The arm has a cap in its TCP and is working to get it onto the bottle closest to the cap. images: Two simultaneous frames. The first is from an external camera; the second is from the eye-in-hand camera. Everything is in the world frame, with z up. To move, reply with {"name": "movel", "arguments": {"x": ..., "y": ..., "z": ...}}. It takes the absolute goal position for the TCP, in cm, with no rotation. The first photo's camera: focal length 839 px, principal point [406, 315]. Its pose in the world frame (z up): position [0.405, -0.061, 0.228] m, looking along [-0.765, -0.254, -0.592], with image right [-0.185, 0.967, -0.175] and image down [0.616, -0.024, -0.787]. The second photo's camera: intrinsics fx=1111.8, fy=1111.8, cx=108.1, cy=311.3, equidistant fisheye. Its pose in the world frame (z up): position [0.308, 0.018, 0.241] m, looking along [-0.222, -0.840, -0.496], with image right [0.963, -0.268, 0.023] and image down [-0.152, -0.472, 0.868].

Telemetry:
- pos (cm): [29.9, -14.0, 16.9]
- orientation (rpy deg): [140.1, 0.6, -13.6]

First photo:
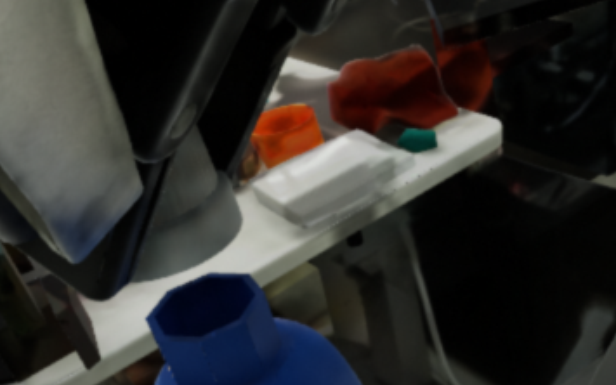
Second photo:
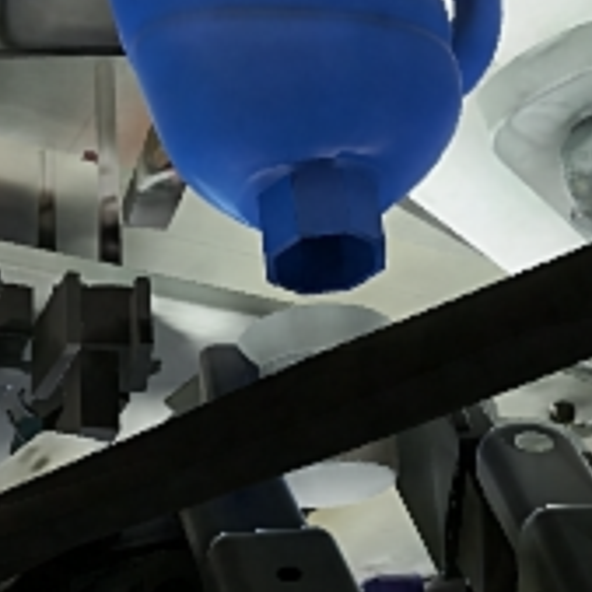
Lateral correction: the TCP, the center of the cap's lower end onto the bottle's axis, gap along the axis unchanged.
{"name": "movel", "arguments": {"x": 30.2, "y": -13.6, "z": 16.9}}
